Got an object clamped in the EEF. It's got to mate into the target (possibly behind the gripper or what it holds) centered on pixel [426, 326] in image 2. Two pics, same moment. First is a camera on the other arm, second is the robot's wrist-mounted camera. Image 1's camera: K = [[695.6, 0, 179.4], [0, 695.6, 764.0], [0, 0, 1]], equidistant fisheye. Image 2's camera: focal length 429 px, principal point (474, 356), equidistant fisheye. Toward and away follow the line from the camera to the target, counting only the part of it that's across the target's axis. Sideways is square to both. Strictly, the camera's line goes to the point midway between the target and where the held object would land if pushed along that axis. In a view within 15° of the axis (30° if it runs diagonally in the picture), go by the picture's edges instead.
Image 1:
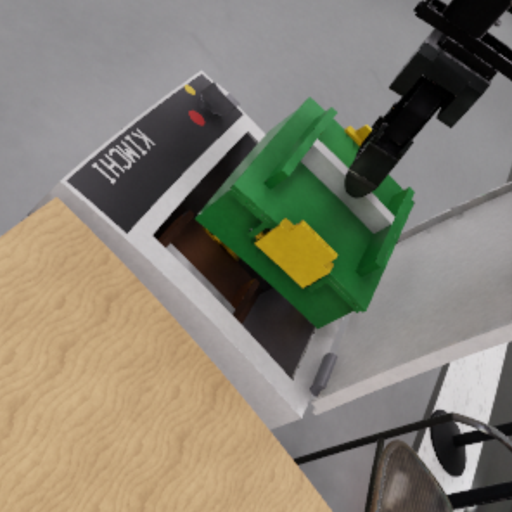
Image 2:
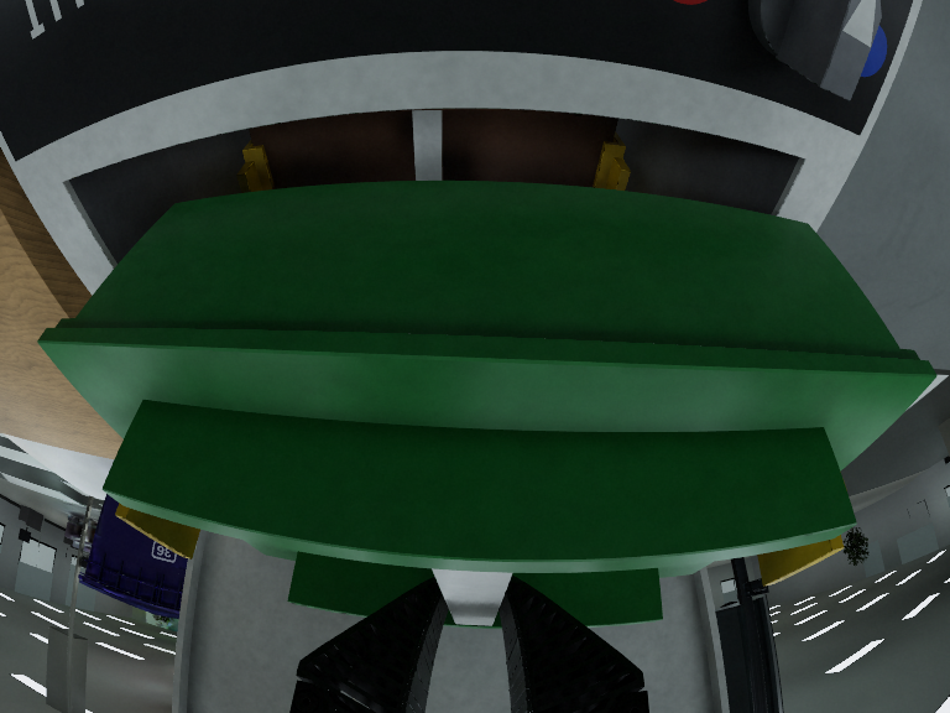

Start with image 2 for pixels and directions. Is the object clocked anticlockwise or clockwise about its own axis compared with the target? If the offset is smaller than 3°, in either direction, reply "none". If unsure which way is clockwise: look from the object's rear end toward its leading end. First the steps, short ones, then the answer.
Across its leading end, its midline runs from (248, 359) to (724, 377)
Matched to the target, that would run from (246, 355) to (721, 381)
So it's rolled about 1° anticlockwise
Final answer: none
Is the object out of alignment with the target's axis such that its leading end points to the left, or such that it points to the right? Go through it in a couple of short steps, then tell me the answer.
Leading end at (485, 370)
50 mm back along its center line: (479, 498)
If it were straight, that would be at (493, 503)
The difference has a component of 15.3 px to the left
At about 3.28 px/mm, that's 15.3 / 3.28 = 4.7 mm
Its rear end leans asin(4.7 / 50) = 5° that way, so its leading end points to the right
Final answer: right
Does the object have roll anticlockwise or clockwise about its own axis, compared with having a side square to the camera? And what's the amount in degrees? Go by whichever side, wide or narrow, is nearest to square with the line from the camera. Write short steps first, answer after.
Across its leading end, its midline runs from (248, 359) to (724, 377)
Square to the camera, that would run from (247, 357) to (723, 379)
So it's rolled about 1° anticlockwise
Final answer: anticlockwise, 1°
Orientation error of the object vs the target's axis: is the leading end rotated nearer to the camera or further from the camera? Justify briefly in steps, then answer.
Leading end at (485, 370)
50 mm back along its center line: (479, 498)
If it were straight, that would be at (493, 503)
The difference has a component of 4.6 px nearer to the camera
At about 0.92 px/mm, that's 4.6 / 0.92 = 5.0 mm
Its rear end leans asin(5.0 / 50) = 6° that way, so its leading end points further from the camera
Final answer: further
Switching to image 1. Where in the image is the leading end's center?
(292, 221)
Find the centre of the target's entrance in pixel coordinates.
(269, 240)
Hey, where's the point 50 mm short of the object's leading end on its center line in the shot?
(329, 197)
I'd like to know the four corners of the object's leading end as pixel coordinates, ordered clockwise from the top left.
(268, 131), (369, 227), (317, 329), (194, 219)
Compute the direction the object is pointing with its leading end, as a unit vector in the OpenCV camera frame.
[-0.54, -0.08, 0.84]
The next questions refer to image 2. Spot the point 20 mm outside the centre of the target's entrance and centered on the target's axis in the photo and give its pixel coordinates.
(424, 368)
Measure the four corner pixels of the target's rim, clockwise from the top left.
(61, 181), (806, 158), (648, 417), (234, 423)
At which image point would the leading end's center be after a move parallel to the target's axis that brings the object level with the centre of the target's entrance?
(482, 324)
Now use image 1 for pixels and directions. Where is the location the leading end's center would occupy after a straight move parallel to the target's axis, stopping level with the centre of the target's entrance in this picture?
(275, 230)
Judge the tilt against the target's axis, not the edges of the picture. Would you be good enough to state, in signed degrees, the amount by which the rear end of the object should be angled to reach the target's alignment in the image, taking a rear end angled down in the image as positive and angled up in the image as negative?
+4°
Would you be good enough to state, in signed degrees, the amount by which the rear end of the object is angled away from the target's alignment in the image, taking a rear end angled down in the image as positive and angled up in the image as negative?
-4°
